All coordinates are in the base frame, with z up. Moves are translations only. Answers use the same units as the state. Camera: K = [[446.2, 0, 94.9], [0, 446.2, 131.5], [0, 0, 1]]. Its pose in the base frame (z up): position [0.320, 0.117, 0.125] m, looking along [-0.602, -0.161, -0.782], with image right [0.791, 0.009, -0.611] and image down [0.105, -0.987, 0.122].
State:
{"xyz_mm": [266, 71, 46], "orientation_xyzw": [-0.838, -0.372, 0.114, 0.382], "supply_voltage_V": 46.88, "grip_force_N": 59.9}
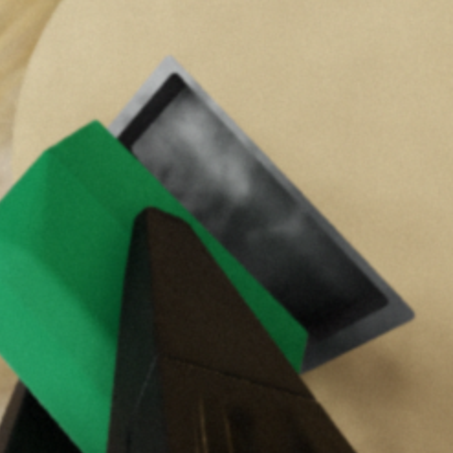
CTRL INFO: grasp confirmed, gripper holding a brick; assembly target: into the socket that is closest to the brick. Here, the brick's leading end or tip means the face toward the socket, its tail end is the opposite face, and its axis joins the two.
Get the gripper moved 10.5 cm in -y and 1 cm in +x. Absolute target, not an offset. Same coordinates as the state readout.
[276, -34, 46]
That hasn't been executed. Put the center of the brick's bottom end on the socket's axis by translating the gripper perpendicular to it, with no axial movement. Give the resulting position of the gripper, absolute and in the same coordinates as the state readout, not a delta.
[277, 80, 46]
